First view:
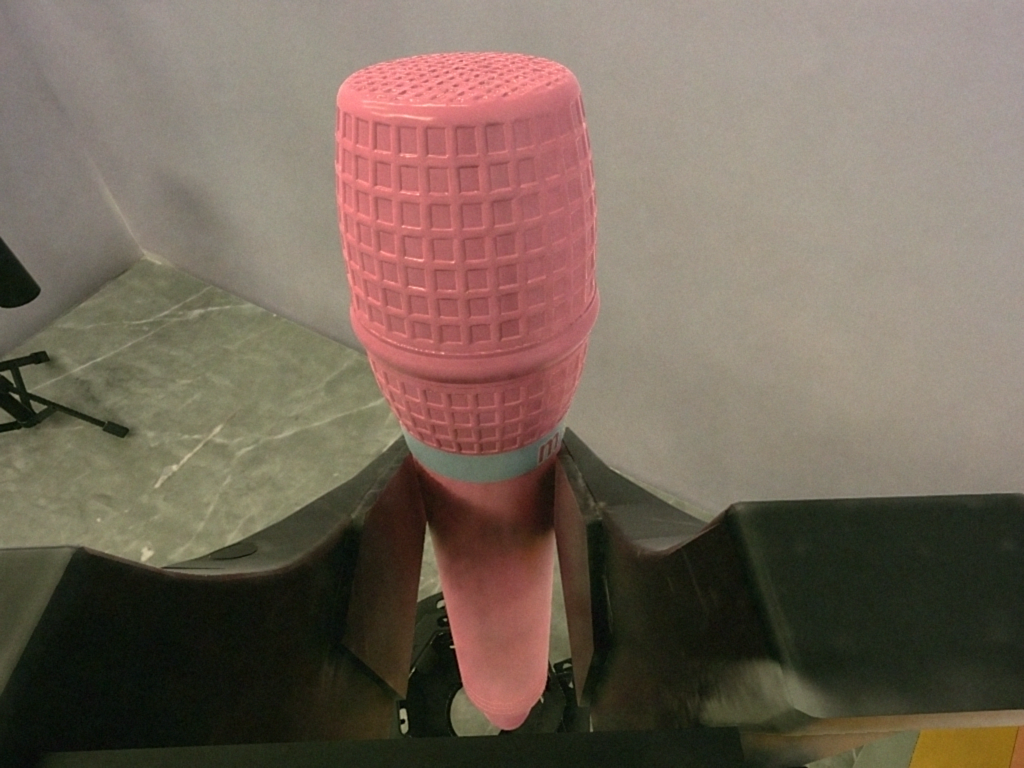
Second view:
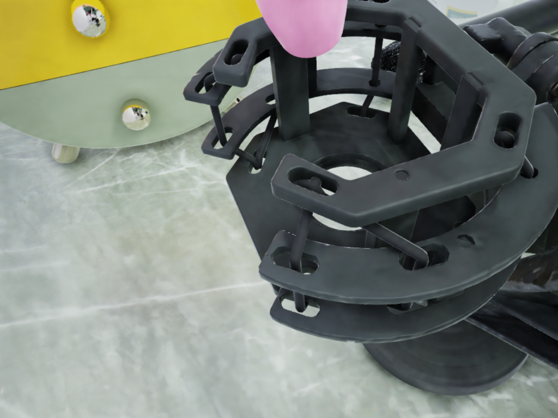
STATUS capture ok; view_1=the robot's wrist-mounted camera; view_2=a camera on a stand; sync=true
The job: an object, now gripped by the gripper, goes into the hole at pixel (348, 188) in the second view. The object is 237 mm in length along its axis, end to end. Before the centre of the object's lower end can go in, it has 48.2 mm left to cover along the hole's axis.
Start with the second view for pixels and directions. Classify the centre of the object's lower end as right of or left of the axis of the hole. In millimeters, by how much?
10 mm left

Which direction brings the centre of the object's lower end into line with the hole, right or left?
right

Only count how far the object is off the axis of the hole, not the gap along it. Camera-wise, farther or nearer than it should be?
Farther

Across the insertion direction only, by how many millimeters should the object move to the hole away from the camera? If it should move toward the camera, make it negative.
-13 mm

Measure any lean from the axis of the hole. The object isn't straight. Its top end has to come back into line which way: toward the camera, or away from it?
away

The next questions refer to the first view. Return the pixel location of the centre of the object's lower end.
[507, 709]

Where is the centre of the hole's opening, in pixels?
[476, 711]

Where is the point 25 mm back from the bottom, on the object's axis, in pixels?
[505, 683]

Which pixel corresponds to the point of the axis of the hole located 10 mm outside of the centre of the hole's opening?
[475, 708]

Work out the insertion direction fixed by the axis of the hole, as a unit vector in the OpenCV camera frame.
[0.00, 0.60, 0.80]

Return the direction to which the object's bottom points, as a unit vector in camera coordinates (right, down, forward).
[0.02, 0.76, 0.64]

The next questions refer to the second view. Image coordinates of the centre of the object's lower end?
[311, 35]

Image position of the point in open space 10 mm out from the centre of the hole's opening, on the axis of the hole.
[349, 169]

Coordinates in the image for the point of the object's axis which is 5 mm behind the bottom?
[308, 20]

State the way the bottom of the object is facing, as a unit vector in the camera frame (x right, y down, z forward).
[0.23, 0.41, 0.88]

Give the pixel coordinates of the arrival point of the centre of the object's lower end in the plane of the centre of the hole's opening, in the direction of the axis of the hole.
[318, 159]

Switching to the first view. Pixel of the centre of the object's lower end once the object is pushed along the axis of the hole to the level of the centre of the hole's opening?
[508, 722]

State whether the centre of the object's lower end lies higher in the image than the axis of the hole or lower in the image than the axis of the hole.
lower

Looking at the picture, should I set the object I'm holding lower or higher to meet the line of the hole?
higher
